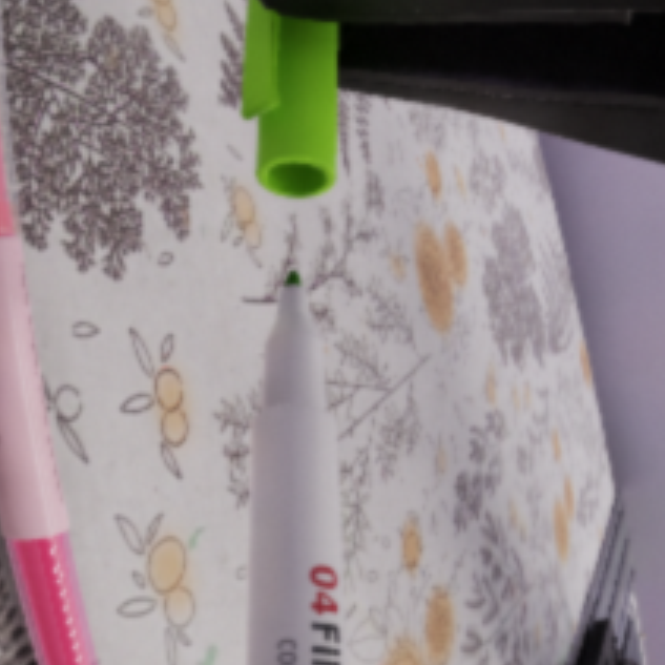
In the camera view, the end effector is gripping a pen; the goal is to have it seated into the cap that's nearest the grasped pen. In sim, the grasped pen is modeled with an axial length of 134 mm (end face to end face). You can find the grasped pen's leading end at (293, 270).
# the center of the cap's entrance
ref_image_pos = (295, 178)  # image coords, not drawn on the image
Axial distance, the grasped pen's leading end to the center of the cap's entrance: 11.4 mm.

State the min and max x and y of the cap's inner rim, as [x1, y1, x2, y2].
[265, 162, 326, 193]
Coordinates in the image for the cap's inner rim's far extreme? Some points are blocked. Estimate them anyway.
(295, 193)
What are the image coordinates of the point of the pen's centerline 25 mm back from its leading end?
(293, 433)
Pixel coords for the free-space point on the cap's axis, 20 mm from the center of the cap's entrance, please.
(291, 312)
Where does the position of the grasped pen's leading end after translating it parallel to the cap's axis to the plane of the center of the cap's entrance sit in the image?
(295, 199)
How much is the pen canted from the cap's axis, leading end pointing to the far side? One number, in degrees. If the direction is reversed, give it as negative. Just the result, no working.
12.5
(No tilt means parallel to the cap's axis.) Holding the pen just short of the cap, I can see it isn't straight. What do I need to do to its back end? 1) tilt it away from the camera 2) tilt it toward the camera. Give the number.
1
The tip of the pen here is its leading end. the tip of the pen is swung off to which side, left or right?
left
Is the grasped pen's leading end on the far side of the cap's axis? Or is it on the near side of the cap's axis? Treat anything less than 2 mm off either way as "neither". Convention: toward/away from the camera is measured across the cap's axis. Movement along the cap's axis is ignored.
Far side
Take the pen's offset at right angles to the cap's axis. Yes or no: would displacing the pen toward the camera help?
Yes
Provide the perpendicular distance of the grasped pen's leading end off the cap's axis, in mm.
6
